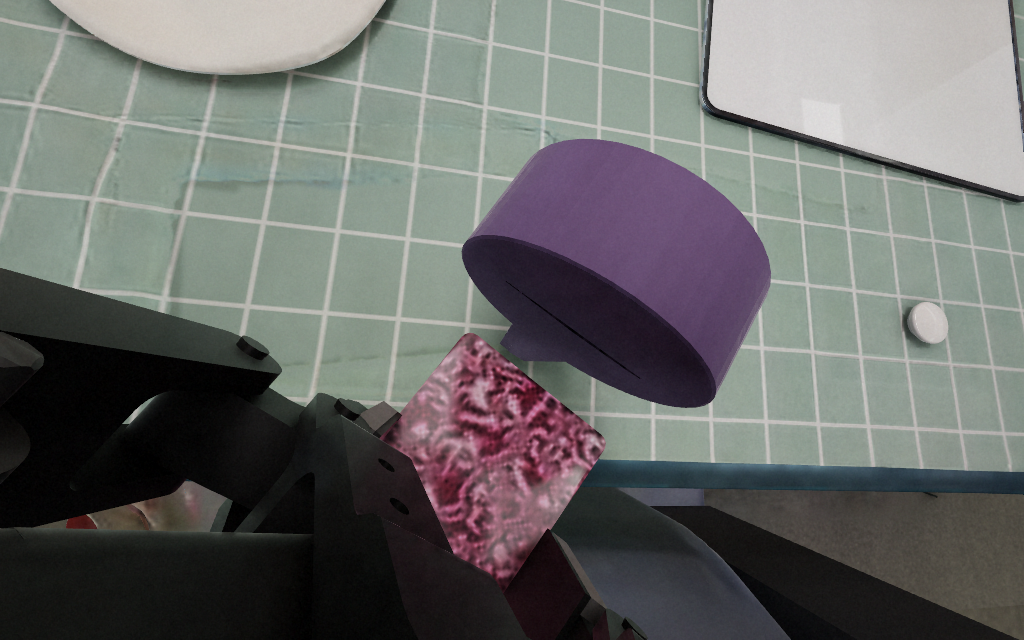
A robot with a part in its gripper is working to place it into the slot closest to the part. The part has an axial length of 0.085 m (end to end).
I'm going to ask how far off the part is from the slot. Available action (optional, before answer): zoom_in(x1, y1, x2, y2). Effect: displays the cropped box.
zoom_in(340, 120, 780, 560)
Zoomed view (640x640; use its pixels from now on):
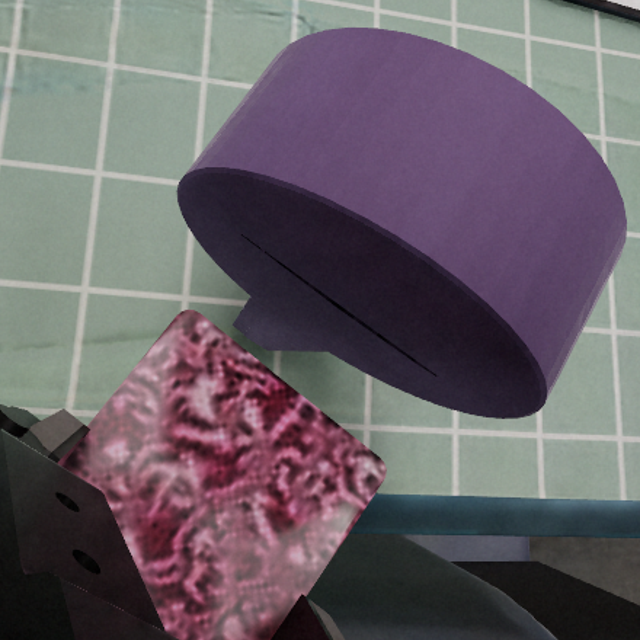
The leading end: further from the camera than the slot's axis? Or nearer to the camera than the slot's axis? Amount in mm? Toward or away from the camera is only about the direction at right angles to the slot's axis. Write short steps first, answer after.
Leading end at (290, 385), slot at (339, 307)
Gap along the axis ≈ 21.8 mm
Pushed straight in, it lands at (343, 302)
Its miss has a component of 6.3 px nearer to the camera
Scale that way ≈ 1.34 px/mm
Offset = 6.3 / 1.34 = 4.7 mm
Answer: Nearer, 4.7 mm
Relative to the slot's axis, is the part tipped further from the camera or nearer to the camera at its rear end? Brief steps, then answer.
If it were straight, the part would be seen about 82° from end-on
It's seen about 85° from end-on
Its rear end leans 85 - 82 = 3° further from the camera, so its leading end points nearer to the camera
Answer: Further
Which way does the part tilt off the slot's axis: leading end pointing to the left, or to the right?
Right
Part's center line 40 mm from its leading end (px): (170, 546)
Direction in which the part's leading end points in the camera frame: [0.61, -0.77, 0.17]
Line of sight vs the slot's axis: 73°
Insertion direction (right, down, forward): [0.55, -0.80, 0.24]
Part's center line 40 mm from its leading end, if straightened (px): (180, 557)
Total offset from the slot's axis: 4.7 mm
